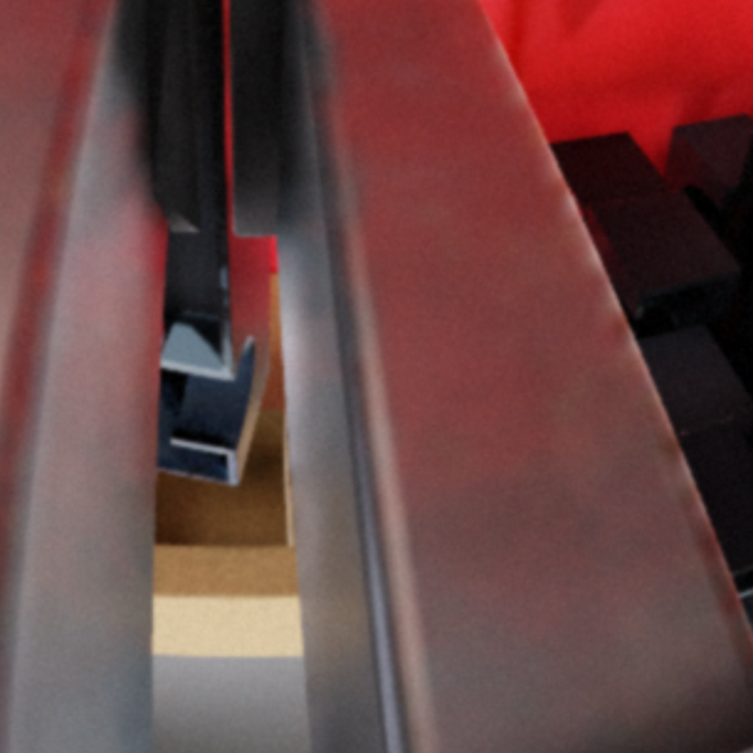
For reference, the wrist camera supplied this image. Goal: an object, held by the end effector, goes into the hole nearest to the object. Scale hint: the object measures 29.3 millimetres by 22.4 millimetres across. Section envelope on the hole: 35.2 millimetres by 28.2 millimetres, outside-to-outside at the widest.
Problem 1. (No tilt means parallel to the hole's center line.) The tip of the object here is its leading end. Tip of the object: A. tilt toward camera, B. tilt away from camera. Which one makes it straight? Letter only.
A

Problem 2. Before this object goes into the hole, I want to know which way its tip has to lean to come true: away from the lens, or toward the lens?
Toward the lens

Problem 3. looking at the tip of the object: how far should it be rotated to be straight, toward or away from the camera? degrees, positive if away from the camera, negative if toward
-4°

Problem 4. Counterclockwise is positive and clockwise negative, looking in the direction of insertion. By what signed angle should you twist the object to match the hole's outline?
+12°

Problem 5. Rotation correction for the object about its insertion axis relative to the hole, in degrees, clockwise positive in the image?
-12

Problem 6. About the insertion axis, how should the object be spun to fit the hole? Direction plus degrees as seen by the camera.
CCW 12°

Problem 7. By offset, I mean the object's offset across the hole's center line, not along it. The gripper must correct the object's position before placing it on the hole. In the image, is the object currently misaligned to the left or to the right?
To the left

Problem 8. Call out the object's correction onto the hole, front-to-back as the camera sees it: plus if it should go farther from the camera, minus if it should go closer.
-7 mm

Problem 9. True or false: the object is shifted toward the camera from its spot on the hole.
False
